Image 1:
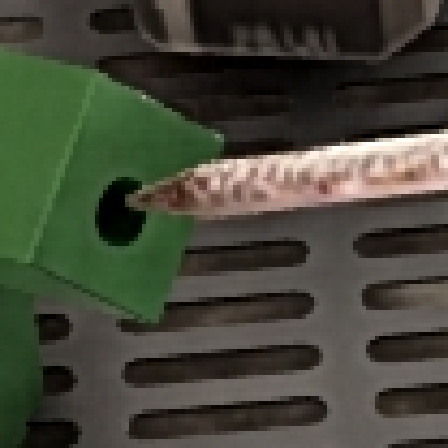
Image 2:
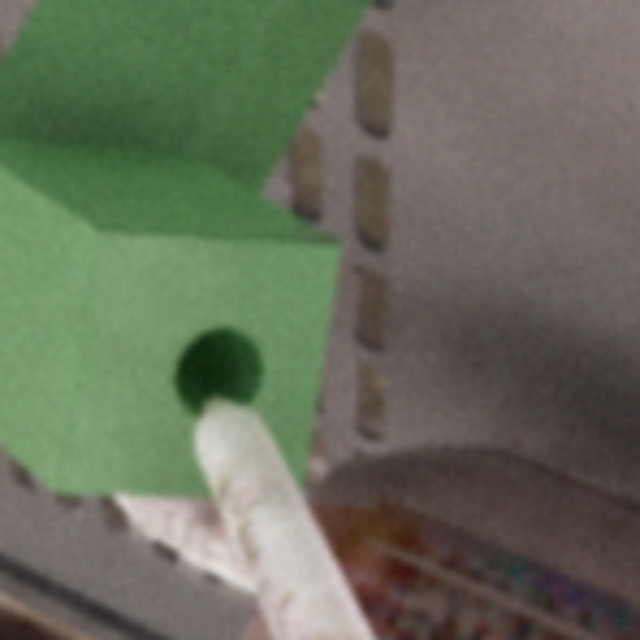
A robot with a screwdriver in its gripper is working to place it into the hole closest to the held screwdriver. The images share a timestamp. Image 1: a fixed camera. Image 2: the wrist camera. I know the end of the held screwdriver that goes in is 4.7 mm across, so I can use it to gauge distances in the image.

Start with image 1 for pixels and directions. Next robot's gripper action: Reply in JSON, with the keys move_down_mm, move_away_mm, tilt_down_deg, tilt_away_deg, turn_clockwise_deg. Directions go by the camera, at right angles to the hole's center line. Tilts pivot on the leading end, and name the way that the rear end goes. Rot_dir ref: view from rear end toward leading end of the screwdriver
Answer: {"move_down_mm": 1.1, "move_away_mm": 1.5, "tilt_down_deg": 16, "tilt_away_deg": -3, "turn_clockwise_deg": 0}
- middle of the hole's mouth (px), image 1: (122, 212)
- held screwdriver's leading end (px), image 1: (130, 201)
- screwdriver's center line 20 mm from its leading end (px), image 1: (312, 177)
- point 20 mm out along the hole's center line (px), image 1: (287, 253)
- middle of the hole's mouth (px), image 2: (218, 374)
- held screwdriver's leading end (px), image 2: (215, 406)
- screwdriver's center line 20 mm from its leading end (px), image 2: (253, 488)
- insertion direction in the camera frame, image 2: [-0.28, -0.26, 0.92]
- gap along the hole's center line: 2.0 mm
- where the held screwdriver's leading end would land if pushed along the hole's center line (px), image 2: (203, 397)
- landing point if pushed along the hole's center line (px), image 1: (113, 197)
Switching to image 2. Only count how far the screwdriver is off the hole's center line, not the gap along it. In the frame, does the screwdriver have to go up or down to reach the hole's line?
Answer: It has to go up in the frame.
